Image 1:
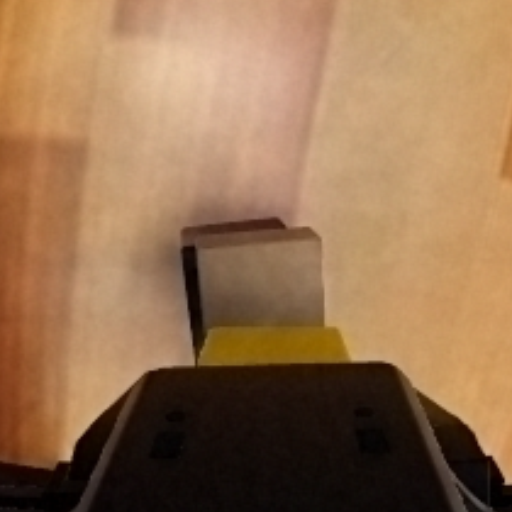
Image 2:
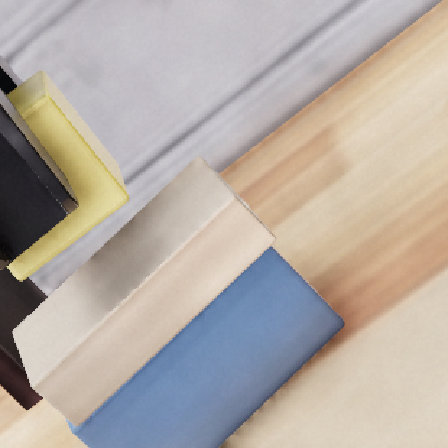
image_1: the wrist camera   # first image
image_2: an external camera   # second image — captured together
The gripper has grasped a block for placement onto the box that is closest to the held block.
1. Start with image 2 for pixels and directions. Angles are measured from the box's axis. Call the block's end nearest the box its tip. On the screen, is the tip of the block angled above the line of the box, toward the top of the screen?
No

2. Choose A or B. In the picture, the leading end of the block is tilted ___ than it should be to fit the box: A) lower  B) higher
A

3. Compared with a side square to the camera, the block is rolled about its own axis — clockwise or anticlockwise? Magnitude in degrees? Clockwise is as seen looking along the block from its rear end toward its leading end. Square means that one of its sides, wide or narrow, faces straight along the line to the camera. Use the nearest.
Clockwise, 8°

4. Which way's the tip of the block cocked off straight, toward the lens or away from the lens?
Toward

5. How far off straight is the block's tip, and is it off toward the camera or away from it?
6°, toward the camera
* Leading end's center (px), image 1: (274, 392)
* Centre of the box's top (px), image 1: (267, 366)
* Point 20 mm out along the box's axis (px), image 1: (278, 402)
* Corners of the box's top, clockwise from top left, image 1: (194, 248), (323, 237), (329, 468), (218, 481)
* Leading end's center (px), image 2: (72, 222)
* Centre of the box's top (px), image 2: (117, 266)
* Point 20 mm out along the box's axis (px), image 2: (56, 207)
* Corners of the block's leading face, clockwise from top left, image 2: (17, 243), (119, 165), (132, 200), (20, 284)
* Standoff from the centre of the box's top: 14.8 mm
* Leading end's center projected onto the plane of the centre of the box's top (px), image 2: (116, 266)
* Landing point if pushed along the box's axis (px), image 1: (266, 367)

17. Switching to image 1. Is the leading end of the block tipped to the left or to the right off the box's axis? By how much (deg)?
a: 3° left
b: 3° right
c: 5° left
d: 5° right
d
